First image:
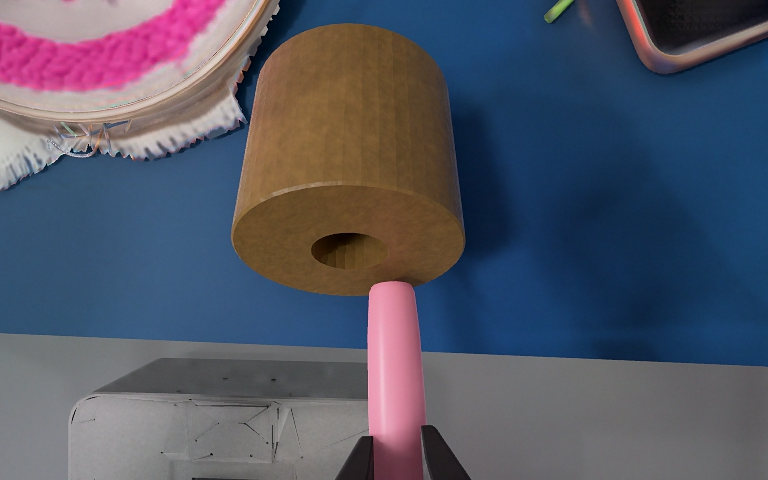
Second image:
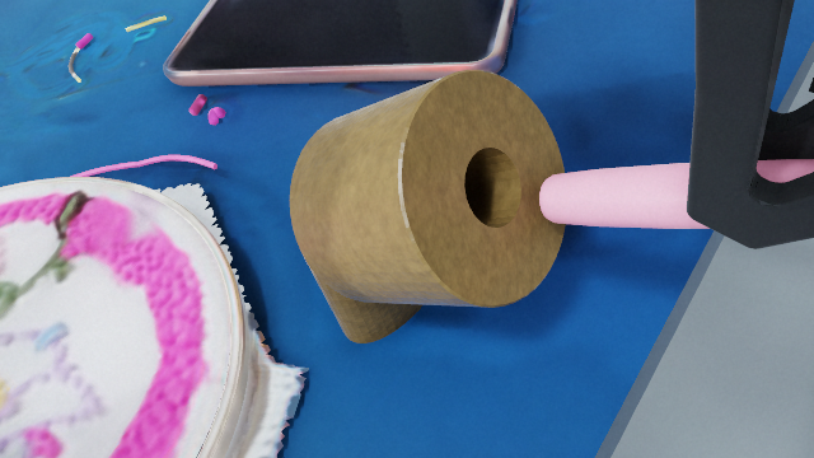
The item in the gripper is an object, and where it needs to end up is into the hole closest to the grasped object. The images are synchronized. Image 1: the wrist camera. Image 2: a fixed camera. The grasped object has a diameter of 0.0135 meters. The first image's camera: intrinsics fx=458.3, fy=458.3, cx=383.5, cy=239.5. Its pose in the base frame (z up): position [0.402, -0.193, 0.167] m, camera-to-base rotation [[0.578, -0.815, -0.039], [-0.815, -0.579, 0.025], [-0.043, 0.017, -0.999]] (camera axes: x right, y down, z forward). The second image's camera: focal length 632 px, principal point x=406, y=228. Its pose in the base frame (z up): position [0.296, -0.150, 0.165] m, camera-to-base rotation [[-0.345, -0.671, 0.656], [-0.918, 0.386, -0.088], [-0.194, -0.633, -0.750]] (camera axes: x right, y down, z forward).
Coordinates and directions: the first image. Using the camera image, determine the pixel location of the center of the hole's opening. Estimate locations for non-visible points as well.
x=350, y=252
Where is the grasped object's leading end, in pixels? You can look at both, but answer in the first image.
x=391, y=287
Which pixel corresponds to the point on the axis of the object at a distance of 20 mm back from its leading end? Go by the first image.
x=395, y=366
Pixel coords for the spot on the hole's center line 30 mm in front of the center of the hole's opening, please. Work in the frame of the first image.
x=346, y=380
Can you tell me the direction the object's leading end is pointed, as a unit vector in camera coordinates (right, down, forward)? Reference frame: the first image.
[-0.04, -0.93, 0.37]
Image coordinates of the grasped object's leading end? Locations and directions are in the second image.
x=551, y=198
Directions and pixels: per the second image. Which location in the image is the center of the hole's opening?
x=493, y=187
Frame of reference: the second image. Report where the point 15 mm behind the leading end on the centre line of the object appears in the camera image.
x=609, y=197
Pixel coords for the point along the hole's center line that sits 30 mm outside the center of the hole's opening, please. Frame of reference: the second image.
x=606, y=169
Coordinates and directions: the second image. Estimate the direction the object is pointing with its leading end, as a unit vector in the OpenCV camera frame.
[-0.70, -0.02, 0.71]
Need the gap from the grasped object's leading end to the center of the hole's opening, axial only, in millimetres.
3.7 mm
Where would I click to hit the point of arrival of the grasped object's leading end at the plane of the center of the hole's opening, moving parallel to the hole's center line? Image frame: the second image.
x=539, y=200
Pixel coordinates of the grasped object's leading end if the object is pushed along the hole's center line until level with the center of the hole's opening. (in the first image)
x=391, y=274
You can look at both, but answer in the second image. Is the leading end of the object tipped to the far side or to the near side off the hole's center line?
Near side
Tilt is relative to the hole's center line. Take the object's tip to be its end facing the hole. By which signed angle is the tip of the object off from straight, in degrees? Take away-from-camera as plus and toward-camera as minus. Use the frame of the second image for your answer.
-5°
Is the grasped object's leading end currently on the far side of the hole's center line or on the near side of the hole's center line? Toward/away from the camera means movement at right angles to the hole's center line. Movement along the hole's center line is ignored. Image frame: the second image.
Far side
